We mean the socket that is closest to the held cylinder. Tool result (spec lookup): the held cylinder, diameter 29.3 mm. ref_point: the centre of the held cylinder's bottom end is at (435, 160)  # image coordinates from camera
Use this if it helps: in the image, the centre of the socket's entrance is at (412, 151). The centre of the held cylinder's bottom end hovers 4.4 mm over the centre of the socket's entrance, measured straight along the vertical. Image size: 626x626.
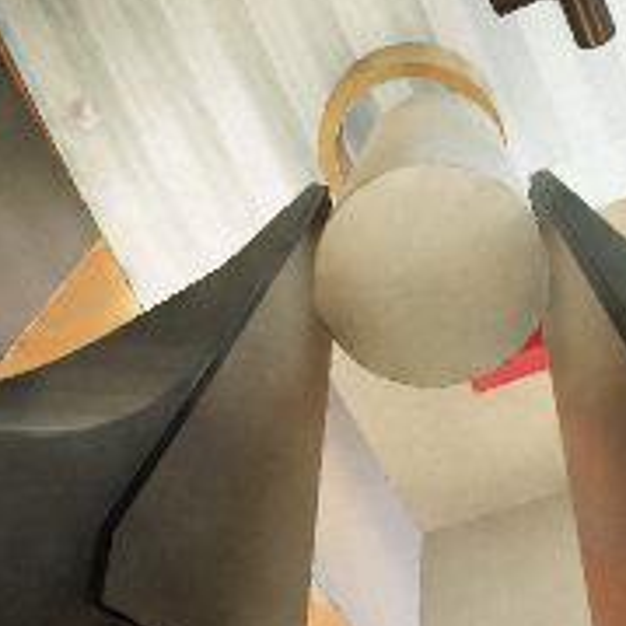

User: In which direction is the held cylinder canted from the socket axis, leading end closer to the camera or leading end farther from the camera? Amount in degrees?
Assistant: farther, 13 deg

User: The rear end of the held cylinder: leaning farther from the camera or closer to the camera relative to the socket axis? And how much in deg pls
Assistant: closer, 13 deg

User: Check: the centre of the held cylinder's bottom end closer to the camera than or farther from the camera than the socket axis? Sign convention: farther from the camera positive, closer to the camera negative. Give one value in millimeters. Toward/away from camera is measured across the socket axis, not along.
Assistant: 0
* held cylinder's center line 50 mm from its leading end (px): (434, 212)
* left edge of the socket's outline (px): (335, 148)
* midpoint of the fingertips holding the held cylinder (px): (421, 197)
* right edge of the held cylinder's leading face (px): (505, 162)
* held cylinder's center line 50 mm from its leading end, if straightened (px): (435, 275)
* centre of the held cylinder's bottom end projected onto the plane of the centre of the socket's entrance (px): (435, 153)
